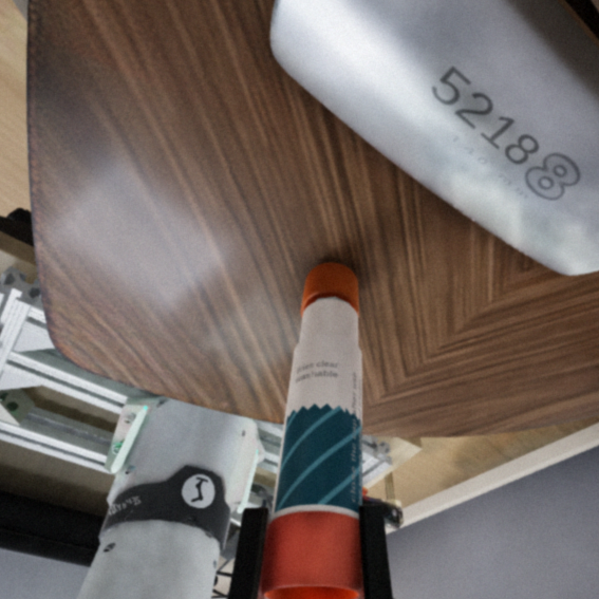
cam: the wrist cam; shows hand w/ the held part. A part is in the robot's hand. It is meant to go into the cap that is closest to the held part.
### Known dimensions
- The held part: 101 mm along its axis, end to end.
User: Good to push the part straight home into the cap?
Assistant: No. Tilt the part's tail end 8° to the near side, pivoting on its leading end. Move the part 6.9 mm to the far side. Then guide it straight in.
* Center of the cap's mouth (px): (329, 313)
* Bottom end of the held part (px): (331, 312)
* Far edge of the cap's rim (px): (328, 333)
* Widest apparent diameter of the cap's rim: 53 px
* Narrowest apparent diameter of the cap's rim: 41 px
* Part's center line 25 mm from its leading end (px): (327, 359)
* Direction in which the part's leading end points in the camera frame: [-0.02, -0.72, 0.69]
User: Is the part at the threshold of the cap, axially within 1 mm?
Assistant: No
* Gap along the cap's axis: 7.7 mm
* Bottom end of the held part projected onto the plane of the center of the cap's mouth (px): (331, 301)
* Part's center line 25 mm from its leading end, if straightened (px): (328, 353)
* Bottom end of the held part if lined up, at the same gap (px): (329, 324)
